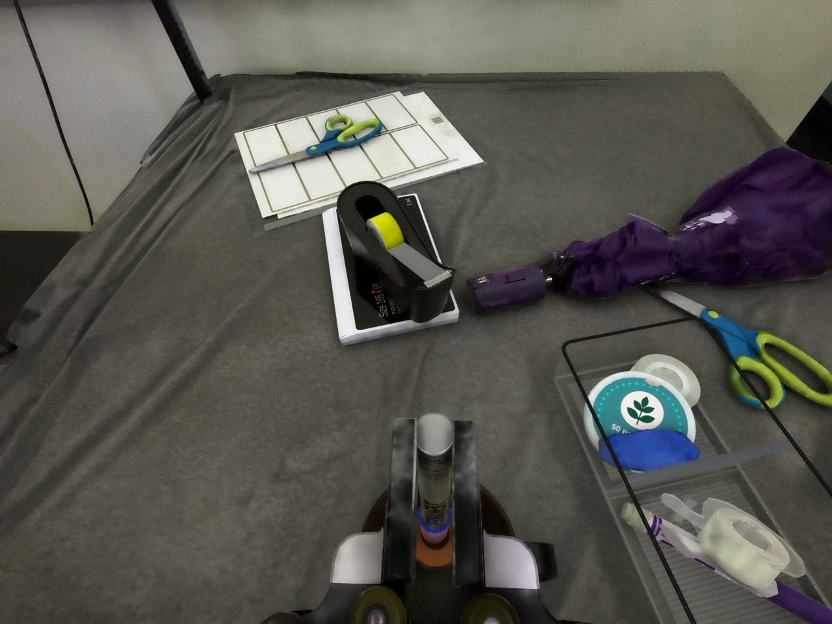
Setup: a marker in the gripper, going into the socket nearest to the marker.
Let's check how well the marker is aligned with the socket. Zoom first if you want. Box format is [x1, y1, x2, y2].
[360, 480, 460, 580]
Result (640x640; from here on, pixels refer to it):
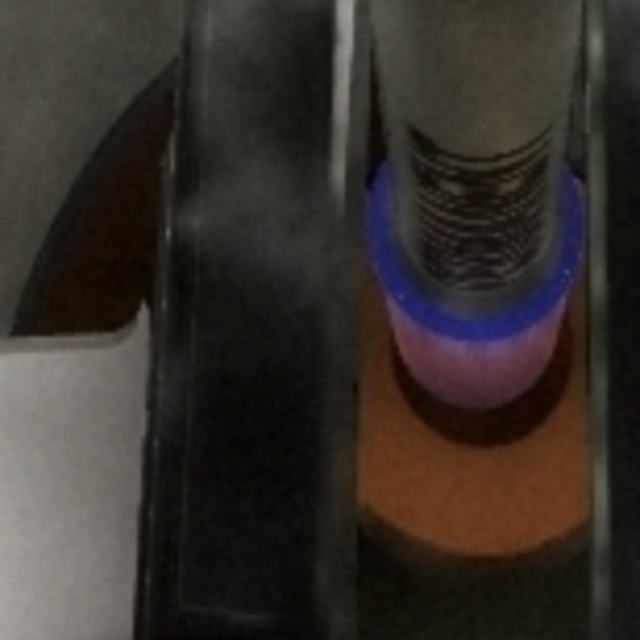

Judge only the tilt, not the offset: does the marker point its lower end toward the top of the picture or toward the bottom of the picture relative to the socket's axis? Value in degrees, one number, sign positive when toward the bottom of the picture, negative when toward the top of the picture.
0

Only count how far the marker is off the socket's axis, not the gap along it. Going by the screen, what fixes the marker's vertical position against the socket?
Bring it lower

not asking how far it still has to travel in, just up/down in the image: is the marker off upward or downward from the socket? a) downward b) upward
b

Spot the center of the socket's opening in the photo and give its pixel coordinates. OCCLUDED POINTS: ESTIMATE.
[481, 341]

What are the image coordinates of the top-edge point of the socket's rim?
[478, 239]

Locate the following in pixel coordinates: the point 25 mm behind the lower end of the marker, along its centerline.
[475, 268]

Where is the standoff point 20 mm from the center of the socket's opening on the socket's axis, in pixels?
[482, 307]

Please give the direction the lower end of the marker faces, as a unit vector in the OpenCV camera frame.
[0.04, 0.59, 0.81]

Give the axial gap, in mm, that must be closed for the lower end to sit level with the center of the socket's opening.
Can't tell exactly when looking along the axis: about 0 to 23 mm. A side view would help.

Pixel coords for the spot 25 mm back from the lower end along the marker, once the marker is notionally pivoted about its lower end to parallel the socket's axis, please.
[476, 268]

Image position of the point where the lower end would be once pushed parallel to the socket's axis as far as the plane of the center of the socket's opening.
[475, 318]

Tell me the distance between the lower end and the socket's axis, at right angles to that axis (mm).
2.1 mm
